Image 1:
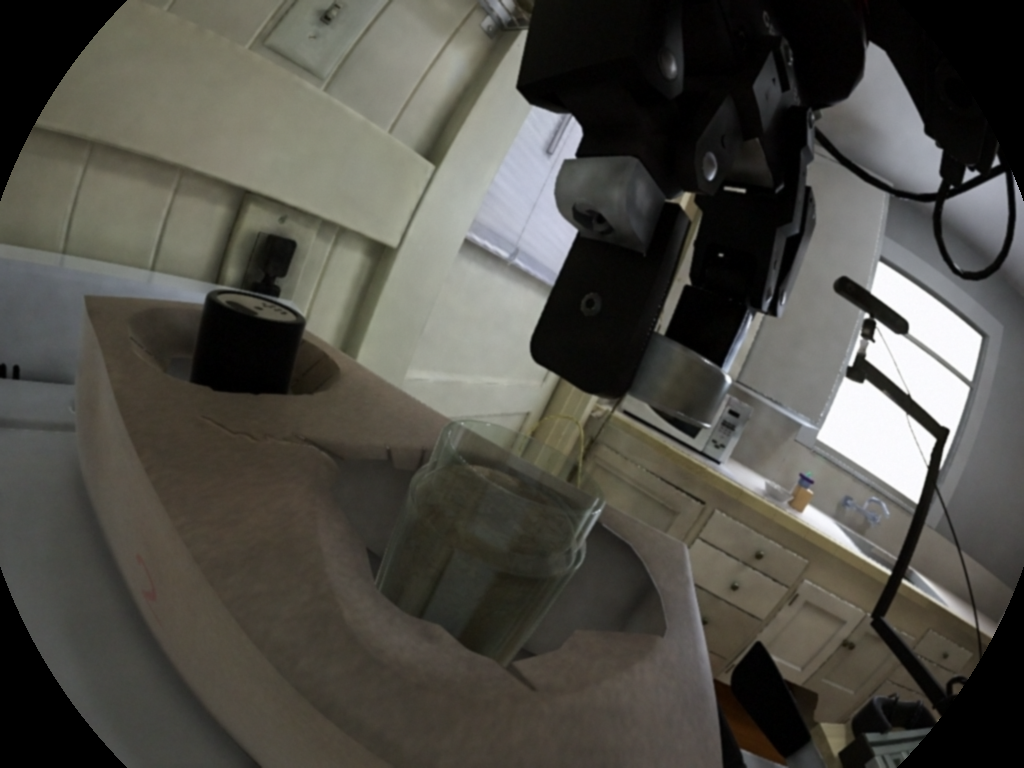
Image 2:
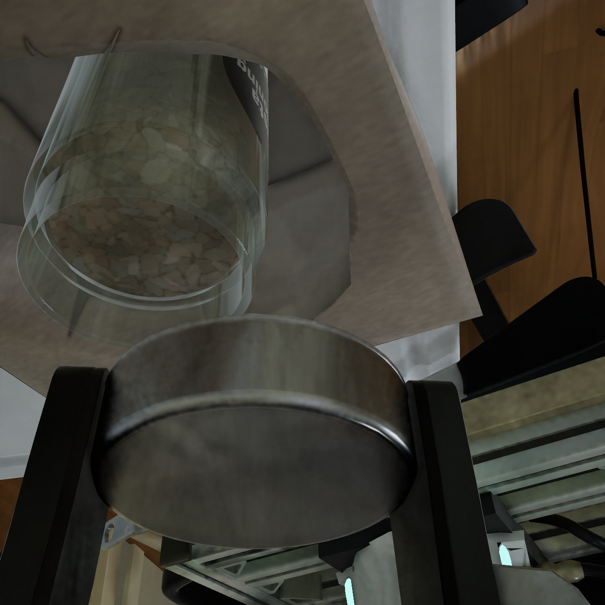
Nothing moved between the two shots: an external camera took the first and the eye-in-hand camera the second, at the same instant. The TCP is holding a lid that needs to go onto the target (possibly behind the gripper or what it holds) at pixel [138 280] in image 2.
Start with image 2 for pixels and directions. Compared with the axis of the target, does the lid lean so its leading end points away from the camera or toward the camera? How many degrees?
Toward, 1°
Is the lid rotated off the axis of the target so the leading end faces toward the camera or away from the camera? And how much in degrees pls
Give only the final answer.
Toward, 1°
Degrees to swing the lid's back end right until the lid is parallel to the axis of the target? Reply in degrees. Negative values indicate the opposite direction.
1
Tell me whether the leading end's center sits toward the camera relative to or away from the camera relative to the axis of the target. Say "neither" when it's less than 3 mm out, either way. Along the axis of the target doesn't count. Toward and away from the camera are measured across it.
neither
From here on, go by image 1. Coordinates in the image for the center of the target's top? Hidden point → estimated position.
(526,461)
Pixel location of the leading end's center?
(628,386)
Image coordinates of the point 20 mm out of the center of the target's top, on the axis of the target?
(566,377)
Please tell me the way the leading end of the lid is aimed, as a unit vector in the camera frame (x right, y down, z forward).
[-0.40, 0.90, 0.19]
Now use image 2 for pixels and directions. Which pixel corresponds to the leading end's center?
(257,408)
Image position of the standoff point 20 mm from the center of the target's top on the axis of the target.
(120,378)
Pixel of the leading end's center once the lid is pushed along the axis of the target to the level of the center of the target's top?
(258,295)
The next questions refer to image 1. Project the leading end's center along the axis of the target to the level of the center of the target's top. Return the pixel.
(586,468)
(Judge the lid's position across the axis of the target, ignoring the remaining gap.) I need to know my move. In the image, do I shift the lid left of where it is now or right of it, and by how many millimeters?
Left of it, 13.3 mm
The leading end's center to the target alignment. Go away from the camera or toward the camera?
Toward
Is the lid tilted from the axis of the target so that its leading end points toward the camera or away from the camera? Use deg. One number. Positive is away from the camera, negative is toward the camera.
1
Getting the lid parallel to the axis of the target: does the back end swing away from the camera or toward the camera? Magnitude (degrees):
Away, 1°
